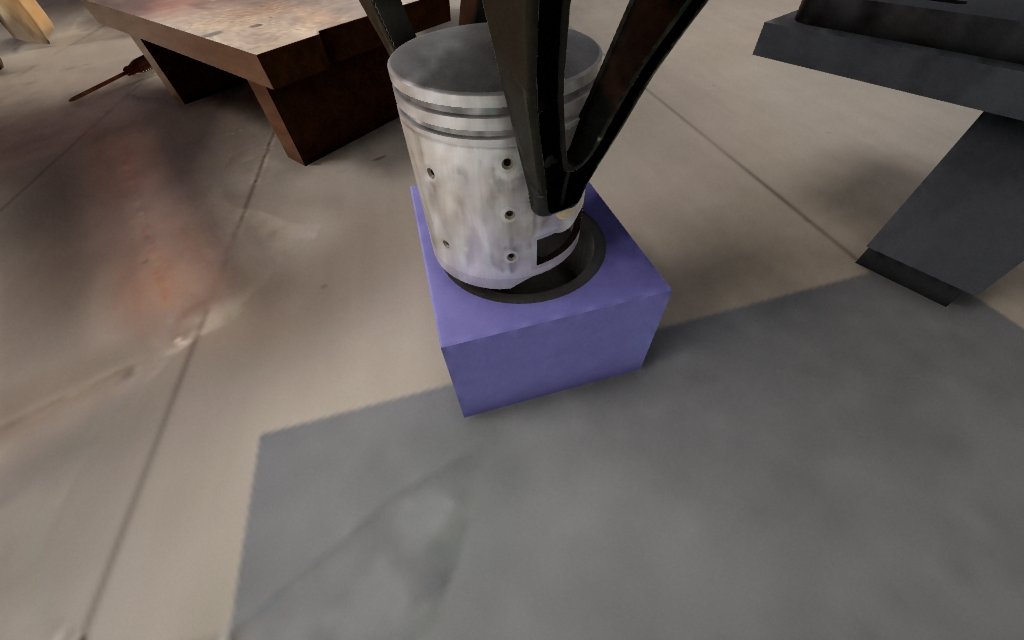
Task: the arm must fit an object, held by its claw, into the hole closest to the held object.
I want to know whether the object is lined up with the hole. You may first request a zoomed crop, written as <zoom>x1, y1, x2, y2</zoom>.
<zoom>290, 0, 640, 350</zoom>
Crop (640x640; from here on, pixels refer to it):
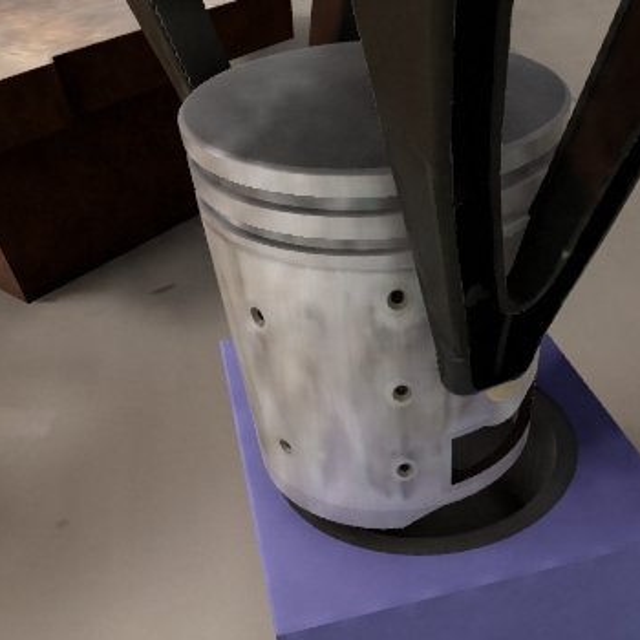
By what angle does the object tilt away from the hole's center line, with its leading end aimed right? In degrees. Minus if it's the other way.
-1
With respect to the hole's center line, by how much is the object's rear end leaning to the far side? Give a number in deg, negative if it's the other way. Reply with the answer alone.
0
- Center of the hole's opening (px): [423, 442]
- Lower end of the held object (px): [394, 432]
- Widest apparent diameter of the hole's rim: 263 px
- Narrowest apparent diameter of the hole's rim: 170 px
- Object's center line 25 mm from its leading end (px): [387, 319]
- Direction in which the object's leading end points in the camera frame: [0.03, 0.63, 0.78]
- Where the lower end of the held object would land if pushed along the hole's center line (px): [395, 447]
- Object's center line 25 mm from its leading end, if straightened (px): [385, 319]
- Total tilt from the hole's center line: 1 deg
